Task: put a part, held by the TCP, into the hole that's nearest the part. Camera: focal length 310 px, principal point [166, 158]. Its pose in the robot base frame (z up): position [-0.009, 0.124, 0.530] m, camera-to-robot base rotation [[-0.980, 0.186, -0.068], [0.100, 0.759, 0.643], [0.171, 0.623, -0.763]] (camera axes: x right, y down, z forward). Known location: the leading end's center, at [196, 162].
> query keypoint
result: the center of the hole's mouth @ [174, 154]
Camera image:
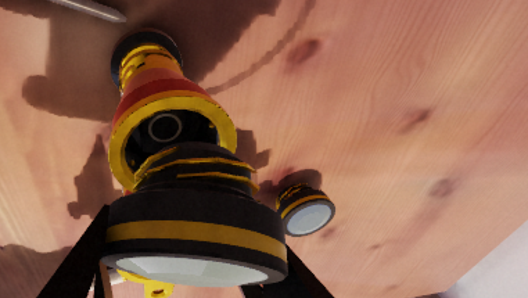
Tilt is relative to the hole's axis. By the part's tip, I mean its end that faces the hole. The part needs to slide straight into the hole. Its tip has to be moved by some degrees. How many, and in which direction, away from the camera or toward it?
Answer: 19 degrees, away from the camera.
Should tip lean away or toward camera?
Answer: away
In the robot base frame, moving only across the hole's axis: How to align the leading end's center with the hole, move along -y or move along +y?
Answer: +y
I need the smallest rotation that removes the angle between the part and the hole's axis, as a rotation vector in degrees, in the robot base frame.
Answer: [22, -17, 0]
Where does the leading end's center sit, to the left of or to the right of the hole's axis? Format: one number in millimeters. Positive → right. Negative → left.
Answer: +6.9
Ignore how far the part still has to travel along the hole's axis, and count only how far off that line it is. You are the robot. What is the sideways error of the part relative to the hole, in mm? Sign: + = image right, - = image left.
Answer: +6.9 mm
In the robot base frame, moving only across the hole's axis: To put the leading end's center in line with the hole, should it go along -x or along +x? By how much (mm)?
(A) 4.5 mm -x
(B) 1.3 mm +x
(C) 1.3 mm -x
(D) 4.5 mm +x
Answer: D
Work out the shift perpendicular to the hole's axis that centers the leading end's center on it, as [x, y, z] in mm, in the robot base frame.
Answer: [4.5, 13.3, 0.0]
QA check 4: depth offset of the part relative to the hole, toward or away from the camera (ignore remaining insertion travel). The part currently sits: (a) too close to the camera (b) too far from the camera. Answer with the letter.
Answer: a
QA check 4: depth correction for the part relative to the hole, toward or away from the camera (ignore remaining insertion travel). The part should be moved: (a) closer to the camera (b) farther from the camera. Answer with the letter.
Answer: b
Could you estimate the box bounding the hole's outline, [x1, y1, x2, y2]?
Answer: [121, 109, 225, 191]
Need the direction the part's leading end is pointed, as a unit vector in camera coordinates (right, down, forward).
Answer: [0.10, -0.88, 0.46]
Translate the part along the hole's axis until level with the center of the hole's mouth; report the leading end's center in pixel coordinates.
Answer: [182, 126]
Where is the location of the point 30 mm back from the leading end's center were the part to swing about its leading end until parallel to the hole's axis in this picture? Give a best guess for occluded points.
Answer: [224, 234]
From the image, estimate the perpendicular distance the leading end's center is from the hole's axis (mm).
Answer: 14.0 mm
